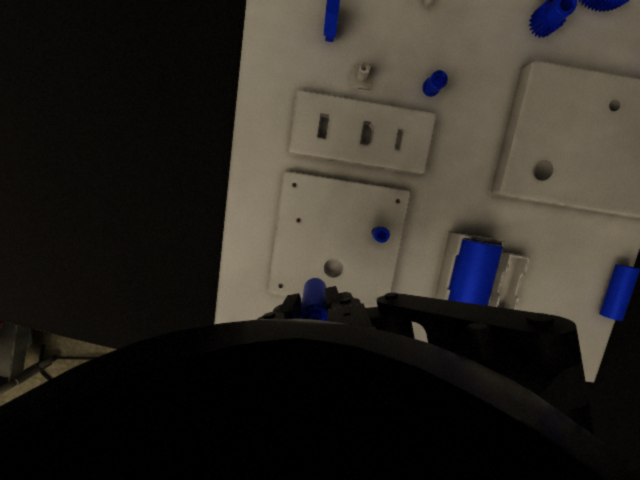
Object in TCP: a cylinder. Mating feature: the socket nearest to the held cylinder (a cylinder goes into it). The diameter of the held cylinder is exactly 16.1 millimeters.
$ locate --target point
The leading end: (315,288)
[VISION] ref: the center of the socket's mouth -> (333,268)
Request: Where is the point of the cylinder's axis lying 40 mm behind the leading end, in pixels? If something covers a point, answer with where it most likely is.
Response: (315,312)
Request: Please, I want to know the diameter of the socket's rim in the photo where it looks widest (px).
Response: 19 px
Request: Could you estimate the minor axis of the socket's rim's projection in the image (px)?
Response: 18 px
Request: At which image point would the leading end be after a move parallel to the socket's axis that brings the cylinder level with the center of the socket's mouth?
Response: (315,270)
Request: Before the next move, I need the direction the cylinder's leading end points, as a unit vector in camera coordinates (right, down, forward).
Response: [-0.02, -0.14, 0.99]
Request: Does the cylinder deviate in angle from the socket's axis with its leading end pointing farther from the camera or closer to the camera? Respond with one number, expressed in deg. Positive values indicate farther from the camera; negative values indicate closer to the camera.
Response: +1
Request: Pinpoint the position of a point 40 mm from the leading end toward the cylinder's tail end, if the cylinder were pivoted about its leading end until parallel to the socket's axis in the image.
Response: (314,312)
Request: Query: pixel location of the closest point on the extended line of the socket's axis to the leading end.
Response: (338,286)
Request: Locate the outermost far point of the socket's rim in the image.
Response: (334,277)
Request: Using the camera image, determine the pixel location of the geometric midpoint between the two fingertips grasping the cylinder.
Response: (315,311)
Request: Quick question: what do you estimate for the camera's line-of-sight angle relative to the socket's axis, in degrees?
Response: 15°
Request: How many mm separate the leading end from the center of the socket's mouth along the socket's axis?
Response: Can't tell exactly at this size: probably 40 to 64 mm. A closer look would settle it.
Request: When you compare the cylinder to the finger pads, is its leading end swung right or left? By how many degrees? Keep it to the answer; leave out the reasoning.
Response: 0°
